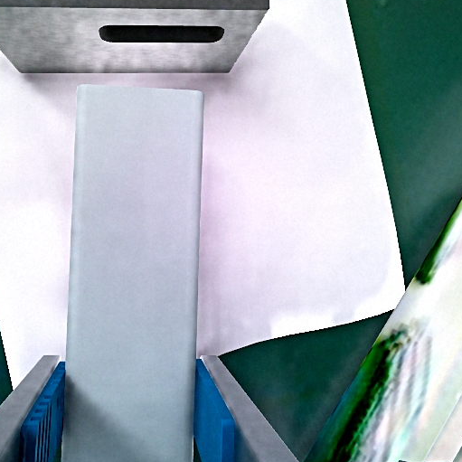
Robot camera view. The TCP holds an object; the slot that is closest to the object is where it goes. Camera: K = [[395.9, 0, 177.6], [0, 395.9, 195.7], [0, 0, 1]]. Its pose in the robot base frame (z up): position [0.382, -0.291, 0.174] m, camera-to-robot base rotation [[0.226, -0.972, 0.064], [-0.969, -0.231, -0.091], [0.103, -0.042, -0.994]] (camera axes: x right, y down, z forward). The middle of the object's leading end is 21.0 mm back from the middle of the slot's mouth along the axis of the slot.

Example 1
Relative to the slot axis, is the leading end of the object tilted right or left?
right
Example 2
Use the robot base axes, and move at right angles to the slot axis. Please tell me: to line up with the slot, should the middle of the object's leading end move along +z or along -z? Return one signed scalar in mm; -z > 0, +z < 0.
3
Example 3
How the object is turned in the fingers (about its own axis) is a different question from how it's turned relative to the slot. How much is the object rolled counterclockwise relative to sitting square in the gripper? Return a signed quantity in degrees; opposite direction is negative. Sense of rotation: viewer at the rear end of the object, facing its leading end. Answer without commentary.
2
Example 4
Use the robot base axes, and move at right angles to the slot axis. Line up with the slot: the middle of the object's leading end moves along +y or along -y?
-y
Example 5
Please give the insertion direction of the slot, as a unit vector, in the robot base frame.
[0.97, 0.26, 0.00]
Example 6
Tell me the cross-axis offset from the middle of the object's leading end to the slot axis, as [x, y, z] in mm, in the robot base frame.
[2.0, -7.5, -3.2]
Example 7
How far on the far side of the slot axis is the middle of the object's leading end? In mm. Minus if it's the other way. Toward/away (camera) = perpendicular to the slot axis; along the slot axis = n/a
-4
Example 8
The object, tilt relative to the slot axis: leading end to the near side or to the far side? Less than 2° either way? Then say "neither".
neither
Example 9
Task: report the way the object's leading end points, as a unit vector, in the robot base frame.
[0.98, 0.20, 0.01]
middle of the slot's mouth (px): (162, 34)
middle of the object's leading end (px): (141, 92)
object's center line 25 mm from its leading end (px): (138, 168)
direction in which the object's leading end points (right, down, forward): [0.03, -1.00, 0.03]
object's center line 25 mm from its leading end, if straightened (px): (143, 168)
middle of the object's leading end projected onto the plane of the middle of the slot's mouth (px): (139, 29)
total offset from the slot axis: 8 mm
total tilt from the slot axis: 4°
